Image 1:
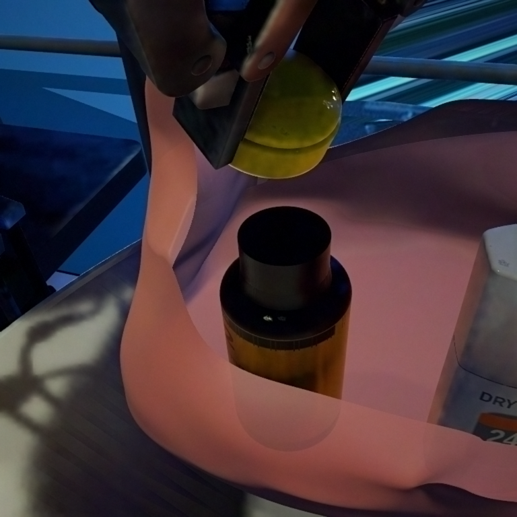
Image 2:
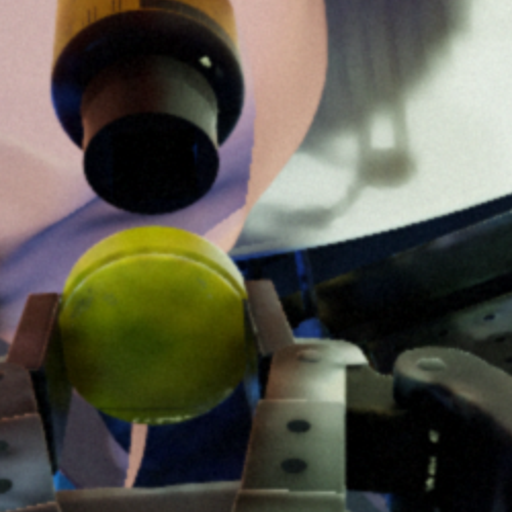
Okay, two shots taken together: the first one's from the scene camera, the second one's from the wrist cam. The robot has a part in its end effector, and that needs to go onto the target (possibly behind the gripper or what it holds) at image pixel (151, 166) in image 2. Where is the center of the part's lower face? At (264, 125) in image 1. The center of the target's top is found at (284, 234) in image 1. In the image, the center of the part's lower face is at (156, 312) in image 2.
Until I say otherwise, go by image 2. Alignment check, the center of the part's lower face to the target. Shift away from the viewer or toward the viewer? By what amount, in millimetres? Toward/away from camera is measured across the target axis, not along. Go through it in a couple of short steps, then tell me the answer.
Image 2: leading end at (156, 312), target at (151, 166)
Image 1: leading end at (264, 125), target at (284, 234)
Let g be the gap along the axis, d the offset away from image 2's camera, and s the offset to the right in image 2
s ≈ -0.2 mm
In image 2 it looks 30.8 mm out along the axis: 0.67 g + 0.75 d = 30.8
In image 1 it looks -5.2 mm across the axis (right is positive): -0.65 d - 0.76 s = -5.2
Solving: g = 36.8 mm, d = 8.2 mm
So: 8.2 mm toward
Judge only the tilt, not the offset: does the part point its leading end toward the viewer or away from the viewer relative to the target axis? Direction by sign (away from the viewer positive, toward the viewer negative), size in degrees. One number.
23
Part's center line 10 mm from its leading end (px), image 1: (272, 100)
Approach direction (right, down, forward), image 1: [0.05, 0.74, 0.67]
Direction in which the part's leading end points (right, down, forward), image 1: [-0.21, 0.50, 0.84]
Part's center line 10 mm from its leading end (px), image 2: (155, 336)
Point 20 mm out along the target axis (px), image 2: (153, 228)
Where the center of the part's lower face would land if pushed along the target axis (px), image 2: (151, 192)
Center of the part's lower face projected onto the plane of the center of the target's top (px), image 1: (268, 222)
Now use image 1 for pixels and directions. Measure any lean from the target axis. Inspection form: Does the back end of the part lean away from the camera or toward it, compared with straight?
The back end leans 17° toward the camera.
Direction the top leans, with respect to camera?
Toward the camera.
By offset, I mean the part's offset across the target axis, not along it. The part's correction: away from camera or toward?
Toward the camera.
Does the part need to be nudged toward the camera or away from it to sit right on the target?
Toward it
